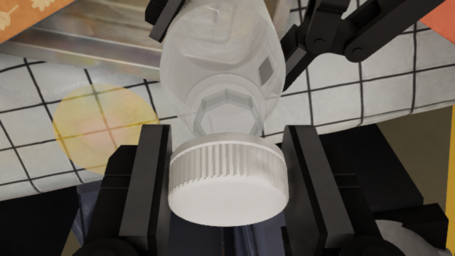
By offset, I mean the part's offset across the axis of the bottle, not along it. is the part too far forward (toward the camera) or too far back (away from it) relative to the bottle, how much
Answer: too far forward, 14 mm
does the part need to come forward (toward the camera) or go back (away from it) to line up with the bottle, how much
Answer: back, 14 mm
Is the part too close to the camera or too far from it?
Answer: Too close
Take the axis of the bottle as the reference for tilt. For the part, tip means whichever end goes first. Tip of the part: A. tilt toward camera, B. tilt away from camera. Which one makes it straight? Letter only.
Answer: B
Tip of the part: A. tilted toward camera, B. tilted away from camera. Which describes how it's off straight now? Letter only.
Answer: A
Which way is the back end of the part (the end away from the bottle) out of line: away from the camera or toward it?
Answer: Away from the camera
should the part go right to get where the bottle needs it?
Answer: yes
